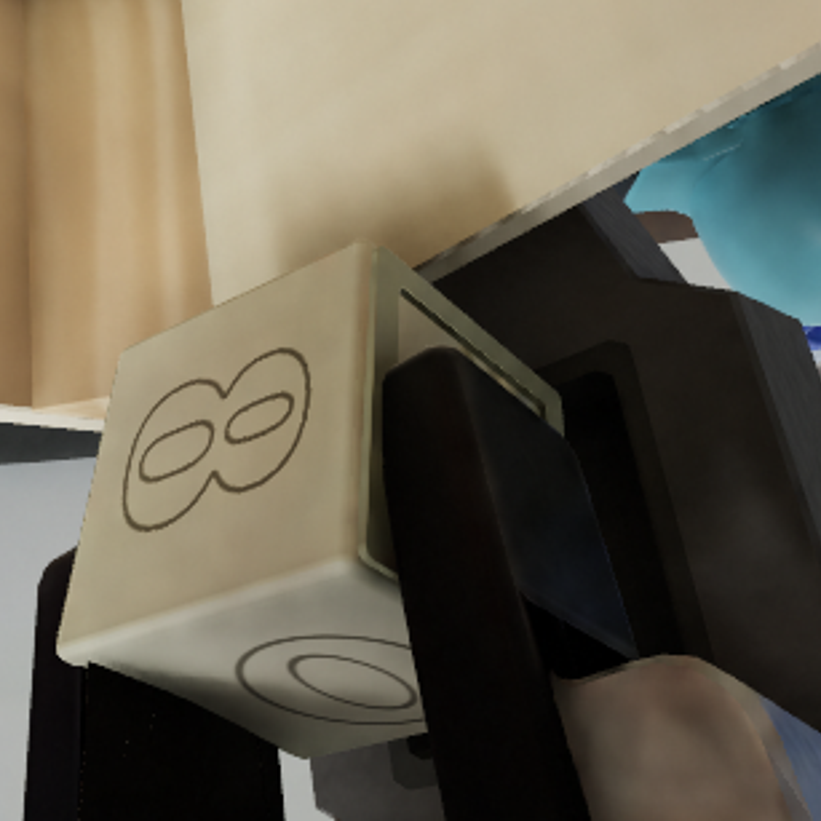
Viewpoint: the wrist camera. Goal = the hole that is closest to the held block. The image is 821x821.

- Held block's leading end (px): (433, 573)
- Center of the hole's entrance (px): (509, 566)
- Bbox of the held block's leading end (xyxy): [296, 391, 595, 765]
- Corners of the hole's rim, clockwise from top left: (361, 462), (609, 364), (701, 701), (410, 763)
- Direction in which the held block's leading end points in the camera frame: [0.60, 0.56, 0.57]
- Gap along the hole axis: 15 mm
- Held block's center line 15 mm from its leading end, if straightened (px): (324, 568)
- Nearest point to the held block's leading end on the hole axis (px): (417, 560)
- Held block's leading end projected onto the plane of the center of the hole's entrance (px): (525, 577)

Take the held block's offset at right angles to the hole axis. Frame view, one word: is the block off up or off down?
down

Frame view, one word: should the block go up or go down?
up

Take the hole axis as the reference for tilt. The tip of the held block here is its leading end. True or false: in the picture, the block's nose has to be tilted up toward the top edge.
True

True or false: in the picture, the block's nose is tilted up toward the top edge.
False

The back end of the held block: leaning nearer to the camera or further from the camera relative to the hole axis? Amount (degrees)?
0 degrees

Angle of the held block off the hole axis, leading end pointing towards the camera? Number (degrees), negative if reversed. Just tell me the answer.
0

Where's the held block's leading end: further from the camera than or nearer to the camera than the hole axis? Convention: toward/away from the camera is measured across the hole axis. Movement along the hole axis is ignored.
Nearer

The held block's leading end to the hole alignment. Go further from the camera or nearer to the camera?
Further

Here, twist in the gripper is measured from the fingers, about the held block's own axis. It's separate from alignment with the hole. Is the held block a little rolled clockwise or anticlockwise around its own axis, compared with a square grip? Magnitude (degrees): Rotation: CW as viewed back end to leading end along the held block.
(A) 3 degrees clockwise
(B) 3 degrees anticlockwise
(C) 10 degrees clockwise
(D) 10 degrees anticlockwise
C

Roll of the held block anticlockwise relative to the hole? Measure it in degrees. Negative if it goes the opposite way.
1

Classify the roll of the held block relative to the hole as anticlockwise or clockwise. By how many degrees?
Anticlockwise, 1 degree
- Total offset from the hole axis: 2 mm
